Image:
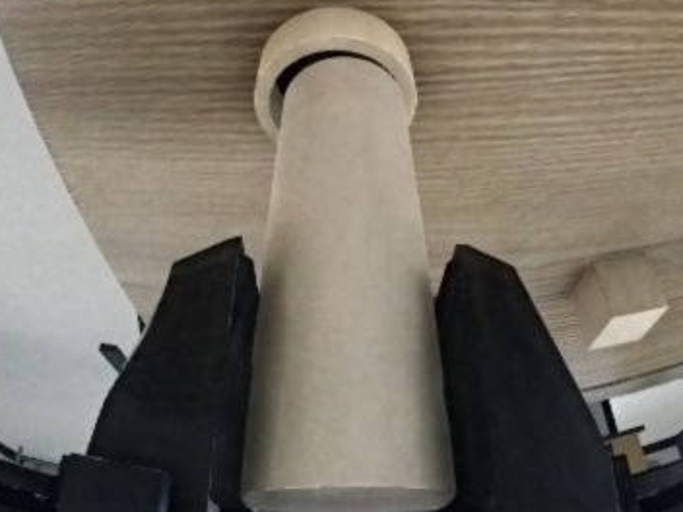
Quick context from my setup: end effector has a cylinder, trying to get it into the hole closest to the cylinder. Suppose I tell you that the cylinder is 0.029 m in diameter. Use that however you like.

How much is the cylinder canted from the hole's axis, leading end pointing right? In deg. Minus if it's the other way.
1
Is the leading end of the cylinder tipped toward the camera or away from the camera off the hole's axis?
Away
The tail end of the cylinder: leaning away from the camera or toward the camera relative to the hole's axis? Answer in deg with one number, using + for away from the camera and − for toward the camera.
-2
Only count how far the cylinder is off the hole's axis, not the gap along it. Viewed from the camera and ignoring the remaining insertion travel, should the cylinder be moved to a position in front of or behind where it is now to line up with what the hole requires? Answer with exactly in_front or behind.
behind
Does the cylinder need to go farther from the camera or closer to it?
Farther from the camera, by 2 mm.
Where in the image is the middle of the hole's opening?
[335, 106]
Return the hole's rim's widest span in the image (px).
131 px
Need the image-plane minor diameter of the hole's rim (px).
102 px
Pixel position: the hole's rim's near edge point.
[334, 50]
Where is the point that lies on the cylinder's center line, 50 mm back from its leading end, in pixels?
[345, 279]
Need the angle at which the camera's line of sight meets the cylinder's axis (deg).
37°
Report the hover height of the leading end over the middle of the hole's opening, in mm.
3 mm
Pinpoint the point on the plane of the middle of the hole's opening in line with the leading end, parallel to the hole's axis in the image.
[343, 100]
